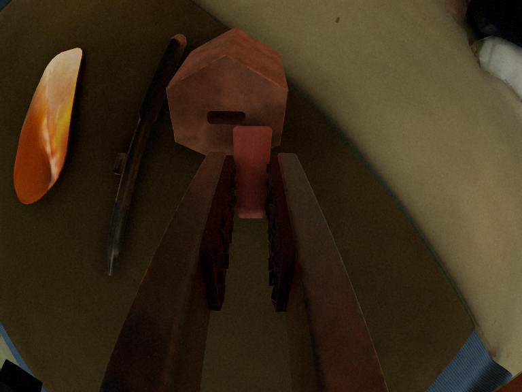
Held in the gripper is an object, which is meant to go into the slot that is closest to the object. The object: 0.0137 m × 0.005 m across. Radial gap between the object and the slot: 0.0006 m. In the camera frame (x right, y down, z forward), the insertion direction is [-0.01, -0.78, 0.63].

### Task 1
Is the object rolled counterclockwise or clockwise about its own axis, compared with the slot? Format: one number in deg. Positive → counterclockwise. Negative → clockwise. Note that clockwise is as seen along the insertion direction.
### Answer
+2
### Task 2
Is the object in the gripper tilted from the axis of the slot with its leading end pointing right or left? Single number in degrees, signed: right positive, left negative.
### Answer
-1
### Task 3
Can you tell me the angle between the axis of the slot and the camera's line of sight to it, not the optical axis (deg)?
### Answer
34
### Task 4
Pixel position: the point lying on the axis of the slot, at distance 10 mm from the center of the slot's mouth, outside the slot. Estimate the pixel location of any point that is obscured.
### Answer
(223, 133)
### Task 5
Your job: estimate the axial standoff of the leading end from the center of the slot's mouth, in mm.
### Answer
7.8
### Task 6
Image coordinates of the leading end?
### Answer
(252, 129)
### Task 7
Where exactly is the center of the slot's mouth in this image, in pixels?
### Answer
(226, 117)
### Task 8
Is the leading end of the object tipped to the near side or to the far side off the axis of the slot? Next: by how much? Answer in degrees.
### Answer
8° to the near side
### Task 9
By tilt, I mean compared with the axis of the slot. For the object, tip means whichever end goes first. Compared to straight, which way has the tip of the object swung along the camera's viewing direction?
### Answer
Toward the camera
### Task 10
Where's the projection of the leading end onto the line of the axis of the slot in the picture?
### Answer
(224, 129)
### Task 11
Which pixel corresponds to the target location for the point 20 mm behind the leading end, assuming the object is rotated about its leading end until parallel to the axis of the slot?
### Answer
(251, 168)
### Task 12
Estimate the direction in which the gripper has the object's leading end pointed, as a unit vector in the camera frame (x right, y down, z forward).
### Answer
[-0.01, -0.86, 0.51]
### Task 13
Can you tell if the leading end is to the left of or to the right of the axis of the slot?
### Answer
Right
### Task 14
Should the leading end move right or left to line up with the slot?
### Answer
Left
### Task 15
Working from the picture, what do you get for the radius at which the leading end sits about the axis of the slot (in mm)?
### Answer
10.2
